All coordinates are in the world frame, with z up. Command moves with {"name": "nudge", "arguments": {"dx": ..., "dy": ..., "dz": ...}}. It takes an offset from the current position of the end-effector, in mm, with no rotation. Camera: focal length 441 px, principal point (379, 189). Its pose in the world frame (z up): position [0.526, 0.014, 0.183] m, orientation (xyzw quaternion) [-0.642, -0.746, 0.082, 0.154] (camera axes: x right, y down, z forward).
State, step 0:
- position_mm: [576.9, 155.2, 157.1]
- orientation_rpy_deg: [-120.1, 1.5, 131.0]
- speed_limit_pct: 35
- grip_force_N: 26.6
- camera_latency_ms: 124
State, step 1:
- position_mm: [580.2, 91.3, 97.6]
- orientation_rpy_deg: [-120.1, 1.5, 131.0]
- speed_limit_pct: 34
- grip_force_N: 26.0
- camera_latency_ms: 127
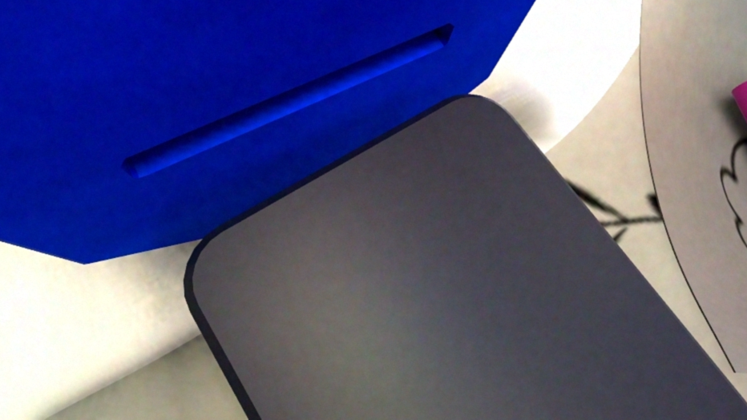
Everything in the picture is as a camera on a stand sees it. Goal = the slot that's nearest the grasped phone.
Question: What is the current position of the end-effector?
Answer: [580.2, 91.3, 97.6]

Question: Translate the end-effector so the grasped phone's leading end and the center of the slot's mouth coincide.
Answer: {"name": "nudge", "arguments": {"dx": -13.5, "dy": -10.0, "dz": 0.2}}
